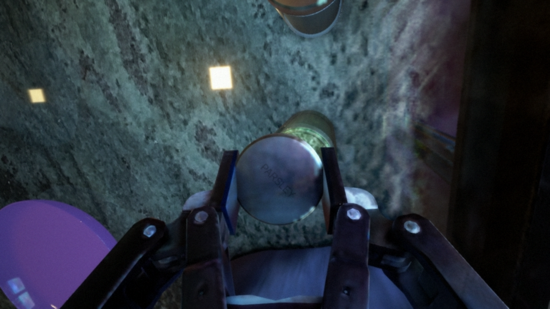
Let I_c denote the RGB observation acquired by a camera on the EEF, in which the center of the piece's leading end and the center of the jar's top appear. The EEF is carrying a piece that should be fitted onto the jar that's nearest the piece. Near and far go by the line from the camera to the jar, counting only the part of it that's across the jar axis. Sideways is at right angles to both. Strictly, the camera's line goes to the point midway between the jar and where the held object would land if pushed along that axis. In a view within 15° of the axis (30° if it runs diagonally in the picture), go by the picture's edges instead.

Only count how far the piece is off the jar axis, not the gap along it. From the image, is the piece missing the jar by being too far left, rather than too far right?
Yes
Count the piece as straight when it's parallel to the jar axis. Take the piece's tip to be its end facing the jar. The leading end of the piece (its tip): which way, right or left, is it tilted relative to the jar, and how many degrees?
Left, 4°
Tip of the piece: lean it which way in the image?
Right
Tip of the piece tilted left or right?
Left
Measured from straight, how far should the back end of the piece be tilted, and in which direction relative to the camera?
12°, away from the camera
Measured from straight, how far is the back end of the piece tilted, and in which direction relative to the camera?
12°, toward the camera
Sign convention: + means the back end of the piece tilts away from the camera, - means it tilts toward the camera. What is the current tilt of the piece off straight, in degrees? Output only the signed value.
-12
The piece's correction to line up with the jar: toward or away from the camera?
Toward
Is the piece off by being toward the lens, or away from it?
Away from the lens, 6 mm.
